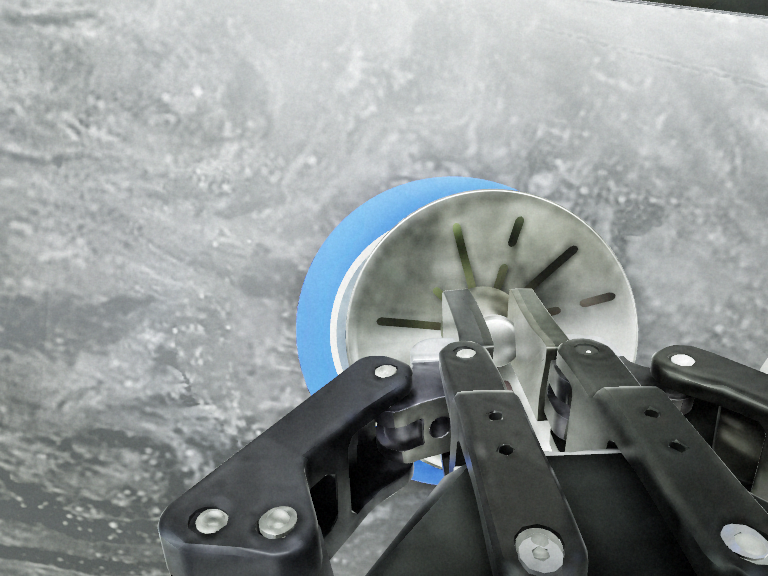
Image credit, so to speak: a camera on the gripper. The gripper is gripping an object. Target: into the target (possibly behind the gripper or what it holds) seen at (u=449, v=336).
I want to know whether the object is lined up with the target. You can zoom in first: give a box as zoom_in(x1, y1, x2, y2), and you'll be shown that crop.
zoom_in(230, 60, 690, 520)
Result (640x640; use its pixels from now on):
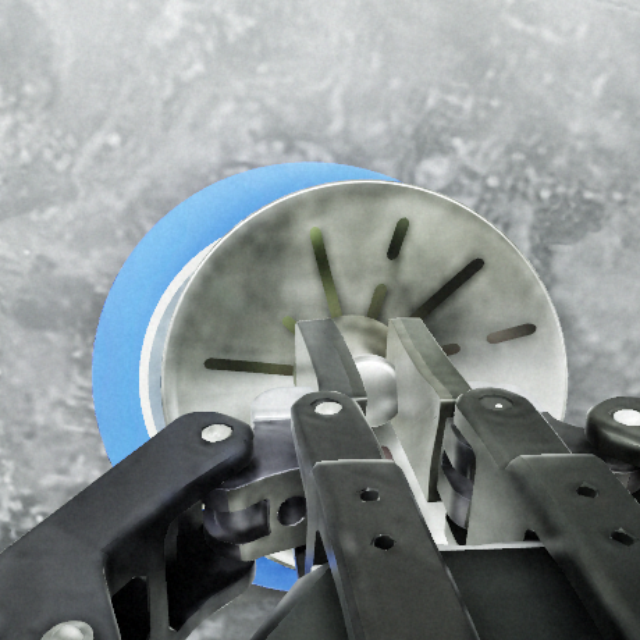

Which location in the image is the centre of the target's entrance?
(305, 385)

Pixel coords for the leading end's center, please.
(349, 372)

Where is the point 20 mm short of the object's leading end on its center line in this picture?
(364, 385)

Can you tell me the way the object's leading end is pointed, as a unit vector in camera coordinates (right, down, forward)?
[0.02, -0.06, 1.00]

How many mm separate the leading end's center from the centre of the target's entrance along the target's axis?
Hard to tell from nearly end-on: probably 0 to 17 mm. A look from the side would help.

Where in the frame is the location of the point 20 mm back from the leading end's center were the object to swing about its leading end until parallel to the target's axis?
(355, 391)

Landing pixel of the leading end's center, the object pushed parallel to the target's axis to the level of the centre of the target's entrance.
(348, 369)

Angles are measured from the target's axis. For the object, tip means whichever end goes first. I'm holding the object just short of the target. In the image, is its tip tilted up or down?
Down

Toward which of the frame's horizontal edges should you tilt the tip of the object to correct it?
Toward the top edge

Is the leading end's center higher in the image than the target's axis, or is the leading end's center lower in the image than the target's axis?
Higher

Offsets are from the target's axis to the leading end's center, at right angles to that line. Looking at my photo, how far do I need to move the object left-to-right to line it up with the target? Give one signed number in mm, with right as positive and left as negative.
-10.1 mm

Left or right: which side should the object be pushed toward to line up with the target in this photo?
left

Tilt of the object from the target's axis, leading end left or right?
Left

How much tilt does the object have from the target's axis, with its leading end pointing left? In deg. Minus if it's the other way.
5

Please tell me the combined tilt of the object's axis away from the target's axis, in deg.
6 degrees
